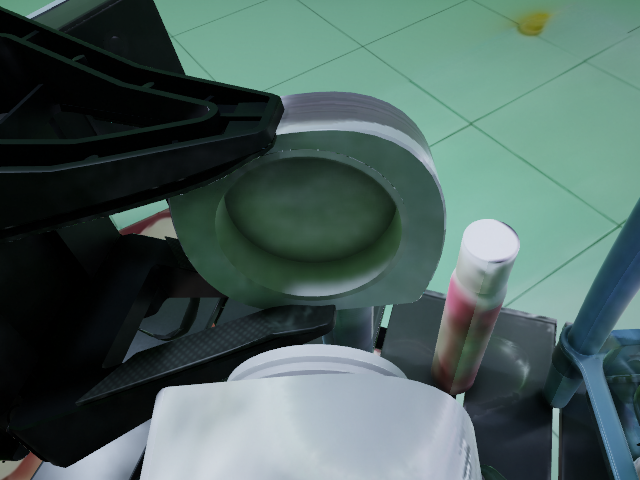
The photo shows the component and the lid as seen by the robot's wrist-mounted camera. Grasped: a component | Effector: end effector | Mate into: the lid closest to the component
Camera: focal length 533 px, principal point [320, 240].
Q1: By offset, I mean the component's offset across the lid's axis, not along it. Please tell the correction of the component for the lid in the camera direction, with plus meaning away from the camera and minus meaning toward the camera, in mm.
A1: -19 mm
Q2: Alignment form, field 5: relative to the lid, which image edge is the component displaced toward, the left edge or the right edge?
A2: Right edge
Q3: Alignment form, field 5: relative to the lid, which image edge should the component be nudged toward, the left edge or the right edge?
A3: Left edge
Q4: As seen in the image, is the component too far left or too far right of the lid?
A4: Too far right
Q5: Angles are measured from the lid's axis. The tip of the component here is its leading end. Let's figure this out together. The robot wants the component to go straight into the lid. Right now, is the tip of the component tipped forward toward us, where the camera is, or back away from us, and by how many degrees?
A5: Forward toward us, 3.1 degrees.
